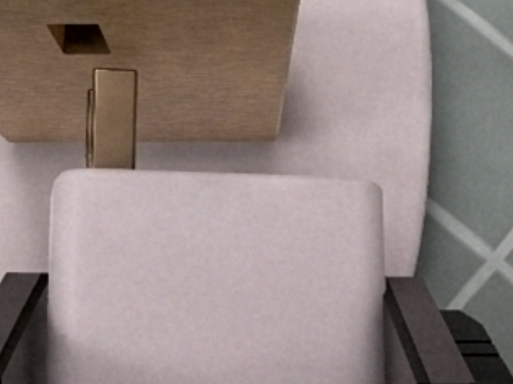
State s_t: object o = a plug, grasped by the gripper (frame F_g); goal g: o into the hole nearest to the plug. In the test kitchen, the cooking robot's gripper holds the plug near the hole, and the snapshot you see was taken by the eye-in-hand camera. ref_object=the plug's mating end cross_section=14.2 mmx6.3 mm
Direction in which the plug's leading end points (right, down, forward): [0.01, -0.98, 0.22]
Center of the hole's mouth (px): [80, 39]

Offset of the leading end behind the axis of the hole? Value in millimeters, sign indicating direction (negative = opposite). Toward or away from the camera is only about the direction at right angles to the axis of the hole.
8.5

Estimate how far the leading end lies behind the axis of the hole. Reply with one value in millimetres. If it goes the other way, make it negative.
8.5
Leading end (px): [111, 79]
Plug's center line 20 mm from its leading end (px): [107, 215]
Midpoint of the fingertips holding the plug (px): [212, 349]

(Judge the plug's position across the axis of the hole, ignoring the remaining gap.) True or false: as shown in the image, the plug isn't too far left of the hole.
True

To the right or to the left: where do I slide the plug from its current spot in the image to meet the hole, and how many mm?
To the left, 4.6 mm

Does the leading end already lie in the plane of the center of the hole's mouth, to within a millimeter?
No

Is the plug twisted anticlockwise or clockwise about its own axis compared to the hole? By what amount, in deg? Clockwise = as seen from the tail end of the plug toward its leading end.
12° clockwise

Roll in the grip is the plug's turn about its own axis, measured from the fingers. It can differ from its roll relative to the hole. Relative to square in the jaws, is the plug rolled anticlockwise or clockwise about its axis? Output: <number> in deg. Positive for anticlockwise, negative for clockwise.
-11
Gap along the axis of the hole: 3.5 mm
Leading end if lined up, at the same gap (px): [79, 63]

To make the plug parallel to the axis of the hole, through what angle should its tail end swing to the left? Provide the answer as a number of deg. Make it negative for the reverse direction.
0
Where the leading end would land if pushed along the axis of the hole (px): [112, 57]
